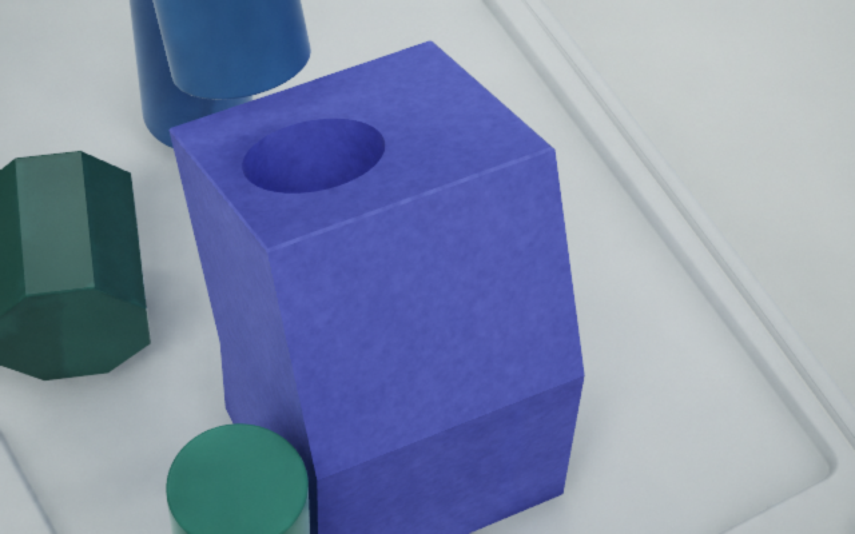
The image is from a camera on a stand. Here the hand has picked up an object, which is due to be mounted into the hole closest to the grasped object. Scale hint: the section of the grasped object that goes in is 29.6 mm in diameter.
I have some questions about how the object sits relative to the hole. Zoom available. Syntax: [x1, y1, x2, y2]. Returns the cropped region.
[30, 0, 510, 480]
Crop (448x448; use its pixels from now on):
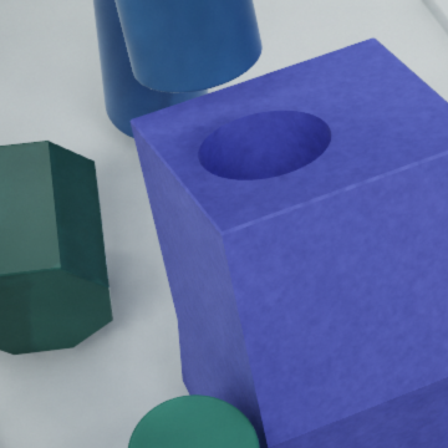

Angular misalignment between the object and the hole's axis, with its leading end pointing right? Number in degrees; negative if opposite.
1

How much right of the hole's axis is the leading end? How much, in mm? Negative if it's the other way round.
-11

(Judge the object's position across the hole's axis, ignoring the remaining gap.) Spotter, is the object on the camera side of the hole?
No

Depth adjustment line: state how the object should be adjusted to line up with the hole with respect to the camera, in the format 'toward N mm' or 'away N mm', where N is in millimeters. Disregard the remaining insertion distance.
toward 7 mm
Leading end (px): [198, 60]
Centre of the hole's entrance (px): [264, 144]
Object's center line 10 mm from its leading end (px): [189, 21]
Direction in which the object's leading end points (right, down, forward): [0.15, 0.82, 0.56]
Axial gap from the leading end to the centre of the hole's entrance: 20 mm
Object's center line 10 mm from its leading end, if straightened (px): [189, 20]
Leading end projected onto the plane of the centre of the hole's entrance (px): [214, 138]
